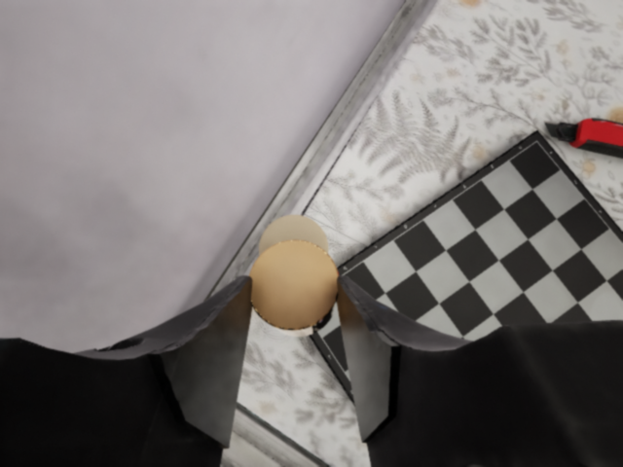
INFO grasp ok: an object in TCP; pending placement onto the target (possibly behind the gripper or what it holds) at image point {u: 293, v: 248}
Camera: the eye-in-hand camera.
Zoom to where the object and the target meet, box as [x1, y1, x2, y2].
[170, 157, 480, 467]
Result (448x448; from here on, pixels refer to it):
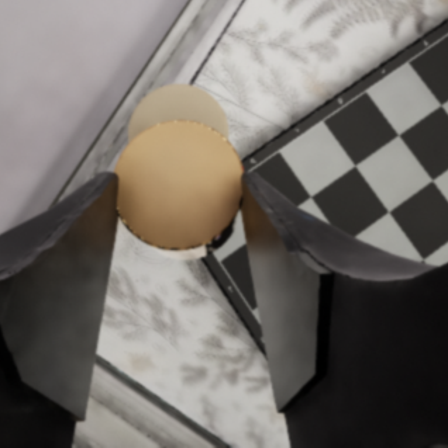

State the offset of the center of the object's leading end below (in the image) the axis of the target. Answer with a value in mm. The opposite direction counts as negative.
29

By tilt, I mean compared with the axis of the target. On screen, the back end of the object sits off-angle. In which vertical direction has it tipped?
Up

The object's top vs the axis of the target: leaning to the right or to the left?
left

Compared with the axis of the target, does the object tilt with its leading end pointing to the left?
no
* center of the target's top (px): [178, 132]
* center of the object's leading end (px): [186, 203]
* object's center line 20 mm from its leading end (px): [182, 192]
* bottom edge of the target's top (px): [177, 184]
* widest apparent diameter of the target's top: 102 px
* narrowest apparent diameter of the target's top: 99 px
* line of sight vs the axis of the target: 7 degrees
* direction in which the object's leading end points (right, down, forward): [0.04, 0.39, 0.92]
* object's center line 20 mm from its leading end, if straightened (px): [184, 206]
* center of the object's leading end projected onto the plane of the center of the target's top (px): [187, 201]
